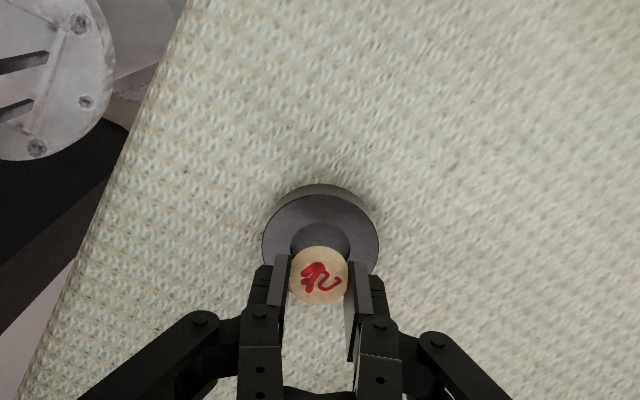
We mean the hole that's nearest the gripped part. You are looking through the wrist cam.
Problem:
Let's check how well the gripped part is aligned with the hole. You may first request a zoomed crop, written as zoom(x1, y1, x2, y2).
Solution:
zoom(230, 140, 410, 320)
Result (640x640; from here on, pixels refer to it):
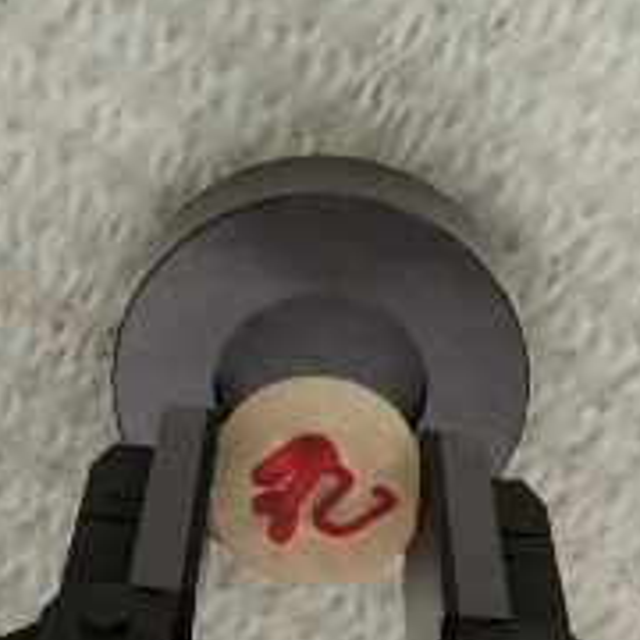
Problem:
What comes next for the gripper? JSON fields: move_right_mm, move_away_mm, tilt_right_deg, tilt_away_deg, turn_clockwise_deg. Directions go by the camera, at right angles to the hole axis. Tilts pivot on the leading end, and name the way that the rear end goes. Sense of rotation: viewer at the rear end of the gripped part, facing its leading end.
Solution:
{"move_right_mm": 0.3, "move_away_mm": 7.1, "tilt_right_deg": 0, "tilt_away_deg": -6, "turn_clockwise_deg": 0}
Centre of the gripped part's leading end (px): (316, 456)
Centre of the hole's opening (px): (320, 389)
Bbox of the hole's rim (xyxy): [214, 292, 427, 483]
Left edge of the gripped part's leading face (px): (215, 453)
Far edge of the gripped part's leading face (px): (314, 537)
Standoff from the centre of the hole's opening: 31 mm
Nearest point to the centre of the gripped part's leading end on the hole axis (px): (317, 507)
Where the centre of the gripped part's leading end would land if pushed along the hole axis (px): (319, 342)
